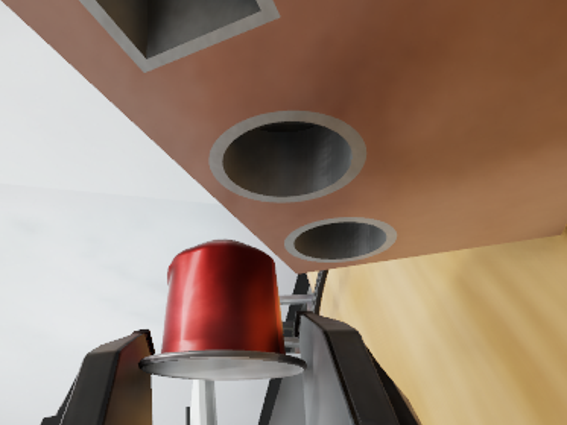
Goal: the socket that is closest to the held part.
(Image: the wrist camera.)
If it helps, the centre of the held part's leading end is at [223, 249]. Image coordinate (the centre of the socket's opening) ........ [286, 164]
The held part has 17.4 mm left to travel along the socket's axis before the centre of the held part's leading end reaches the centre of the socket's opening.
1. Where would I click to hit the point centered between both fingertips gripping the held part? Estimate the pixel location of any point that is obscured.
[224, 331]

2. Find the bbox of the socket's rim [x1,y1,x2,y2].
[222, 121, 352, 196]

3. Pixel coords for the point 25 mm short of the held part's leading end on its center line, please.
[223, 357]

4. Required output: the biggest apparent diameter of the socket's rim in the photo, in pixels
130 px

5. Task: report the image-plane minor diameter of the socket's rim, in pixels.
75 px

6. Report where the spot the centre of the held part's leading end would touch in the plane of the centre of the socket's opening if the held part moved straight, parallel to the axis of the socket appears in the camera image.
[224, 175]

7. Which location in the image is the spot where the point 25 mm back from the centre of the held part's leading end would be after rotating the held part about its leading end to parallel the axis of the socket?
[222, 357]

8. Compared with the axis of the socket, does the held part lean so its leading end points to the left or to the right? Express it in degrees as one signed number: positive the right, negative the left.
0

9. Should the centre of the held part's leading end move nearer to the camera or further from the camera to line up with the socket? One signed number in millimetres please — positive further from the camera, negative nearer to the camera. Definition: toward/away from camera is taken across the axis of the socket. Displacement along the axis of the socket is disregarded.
-5

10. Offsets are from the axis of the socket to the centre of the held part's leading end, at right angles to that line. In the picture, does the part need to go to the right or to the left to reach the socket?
It needs to go to the right.

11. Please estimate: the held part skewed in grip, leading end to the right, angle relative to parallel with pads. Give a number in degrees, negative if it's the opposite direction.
4
